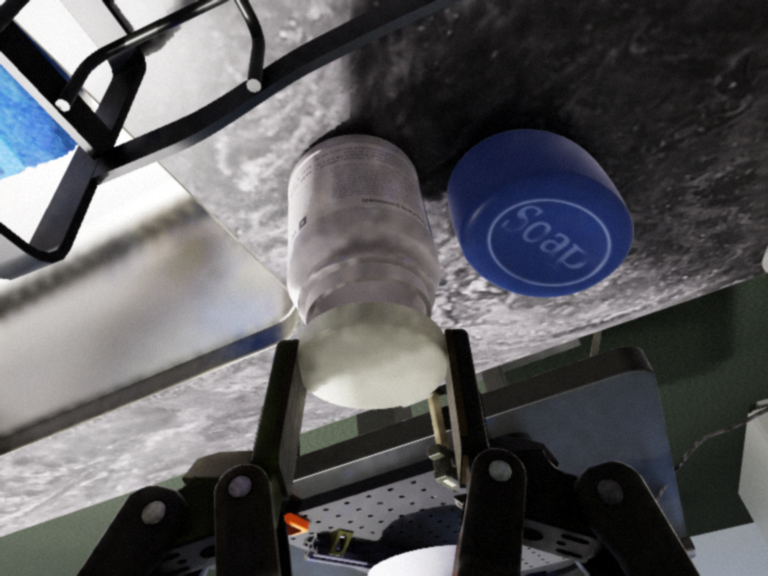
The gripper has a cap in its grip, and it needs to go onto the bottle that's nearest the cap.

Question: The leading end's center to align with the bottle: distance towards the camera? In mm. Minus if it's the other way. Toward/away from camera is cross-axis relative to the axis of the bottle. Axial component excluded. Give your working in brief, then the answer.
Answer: Leading end at [372, 349], bottle at [369, 320]
Gap along the axis ≈ 7.4 mm
Pushed straight on, it lands at [370, 329]
Its miss has a component of 9.3 px farther from the camera
Scale that way ≈ 2.06 px/mm
Offset = 9.3 / 2.06 = 4.5 mm
Answer: +4.5

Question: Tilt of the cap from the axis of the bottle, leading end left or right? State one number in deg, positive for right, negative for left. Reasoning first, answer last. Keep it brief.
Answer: Leading end at [372, 349]
10 mm back along its center line: [372, 378]
If it were straight, that would be at [375, 379]
The difference has a component of 3.0 px left
At about 3.59 px/mm, that's 3.0 / 3.59 = 0.8 mm
Its back end leans asin(0.8 / 10) = 5° that way, so its leading end points right
Answer: +5
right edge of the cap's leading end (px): [446, 346]
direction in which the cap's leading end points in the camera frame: [-0.02, -0.74, 0.68]
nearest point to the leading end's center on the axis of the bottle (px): [371, 340]
